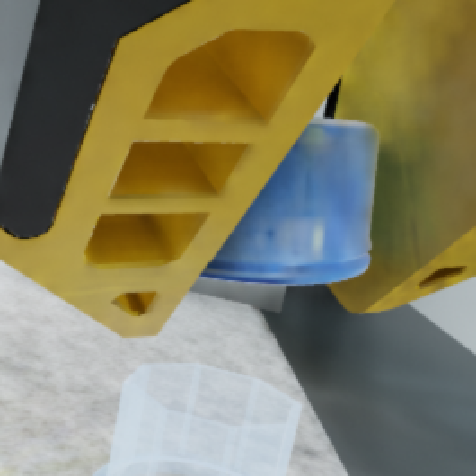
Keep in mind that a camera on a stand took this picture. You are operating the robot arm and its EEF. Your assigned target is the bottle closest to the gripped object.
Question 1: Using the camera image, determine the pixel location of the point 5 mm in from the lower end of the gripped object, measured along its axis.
(251, 221)
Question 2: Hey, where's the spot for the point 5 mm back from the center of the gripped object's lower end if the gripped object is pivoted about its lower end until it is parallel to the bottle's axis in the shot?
(255, 221)
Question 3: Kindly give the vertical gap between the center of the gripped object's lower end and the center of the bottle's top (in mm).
20.8
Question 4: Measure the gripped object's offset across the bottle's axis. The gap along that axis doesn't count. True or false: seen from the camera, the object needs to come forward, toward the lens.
False
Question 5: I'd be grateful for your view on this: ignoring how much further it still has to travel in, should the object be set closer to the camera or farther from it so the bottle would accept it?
farther
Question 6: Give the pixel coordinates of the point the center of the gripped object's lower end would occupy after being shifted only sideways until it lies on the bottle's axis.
(242, 254)
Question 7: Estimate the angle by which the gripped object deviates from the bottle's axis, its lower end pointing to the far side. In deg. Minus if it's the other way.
3
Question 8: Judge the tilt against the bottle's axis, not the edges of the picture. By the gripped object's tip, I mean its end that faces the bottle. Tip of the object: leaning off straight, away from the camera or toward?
Away
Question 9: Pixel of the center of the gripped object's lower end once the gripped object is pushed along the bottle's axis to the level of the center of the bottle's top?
(219, 398)
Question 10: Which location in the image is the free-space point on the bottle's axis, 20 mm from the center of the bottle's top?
(241, 259)
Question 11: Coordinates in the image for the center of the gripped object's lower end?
(248, 257)
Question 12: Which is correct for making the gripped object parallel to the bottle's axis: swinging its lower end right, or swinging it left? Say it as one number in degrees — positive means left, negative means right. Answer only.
6
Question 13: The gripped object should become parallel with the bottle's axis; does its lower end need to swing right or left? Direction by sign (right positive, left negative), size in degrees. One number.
-6
